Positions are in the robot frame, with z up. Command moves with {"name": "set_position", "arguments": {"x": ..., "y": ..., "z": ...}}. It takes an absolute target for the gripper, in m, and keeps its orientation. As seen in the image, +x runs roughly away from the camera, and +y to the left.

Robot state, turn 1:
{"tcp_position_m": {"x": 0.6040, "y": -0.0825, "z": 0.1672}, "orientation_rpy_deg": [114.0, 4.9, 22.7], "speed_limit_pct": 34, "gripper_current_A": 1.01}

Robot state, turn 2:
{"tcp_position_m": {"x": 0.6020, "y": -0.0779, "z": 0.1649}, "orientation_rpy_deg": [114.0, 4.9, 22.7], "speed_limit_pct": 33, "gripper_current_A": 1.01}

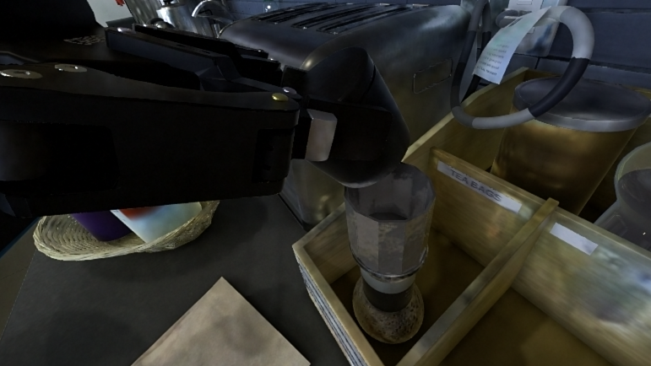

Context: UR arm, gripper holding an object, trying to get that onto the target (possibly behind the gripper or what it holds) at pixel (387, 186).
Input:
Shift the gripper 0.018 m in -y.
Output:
{"name": "set_position", "arguments": {"x": 0.6020, "y": -0.0959, "z": 0.1649}}
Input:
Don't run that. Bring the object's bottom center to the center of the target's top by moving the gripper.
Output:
{"name": "set_position", "arguments": {"x": 0.5853, "y": -0.0868, "z": 0.1524}}
